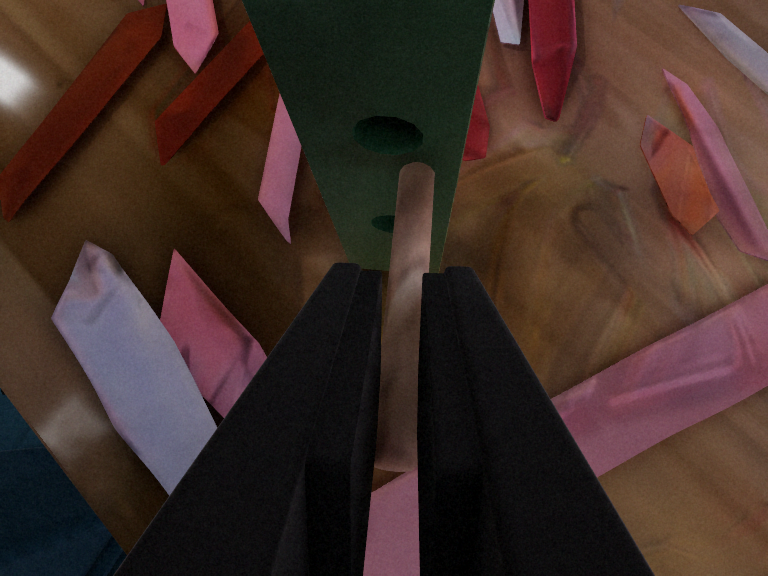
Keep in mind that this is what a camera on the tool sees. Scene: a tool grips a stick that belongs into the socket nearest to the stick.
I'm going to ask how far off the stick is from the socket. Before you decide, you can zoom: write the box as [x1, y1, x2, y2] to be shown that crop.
[250, 80, 500, 330]
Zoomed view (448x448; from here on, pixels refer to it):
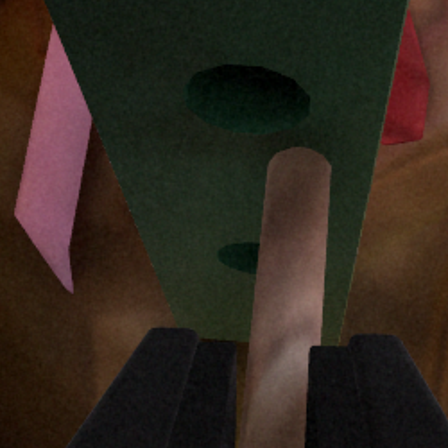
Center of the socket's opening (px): x=246, y=101
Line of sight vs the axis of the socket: 59.8°
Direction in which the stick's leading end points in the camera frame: [0.09, -0.87, 0.49]
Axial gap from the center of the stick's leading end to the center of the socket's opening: 2.4 mm
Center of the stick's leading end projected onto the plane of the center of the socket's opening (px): x=301, y=145
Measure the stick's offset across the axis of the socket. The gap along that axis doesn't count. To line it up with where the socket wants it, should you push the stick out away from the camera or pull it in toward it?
Pull in
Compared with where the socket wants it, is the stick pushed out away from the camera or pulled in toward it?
Pushed out
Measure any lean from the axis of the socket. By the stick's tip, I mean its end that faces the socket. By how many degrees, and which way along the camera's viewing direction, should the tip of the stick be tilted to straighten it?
15.5° toward the camera
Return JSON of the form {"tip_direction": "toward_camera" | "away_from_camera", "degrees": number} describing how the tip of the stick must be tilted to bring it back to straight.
{"tip_direction": "toward_camera", "degrees": 15.5}
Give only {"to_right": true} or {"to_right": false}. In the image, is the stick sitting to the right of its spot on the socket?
{"to_right": true}
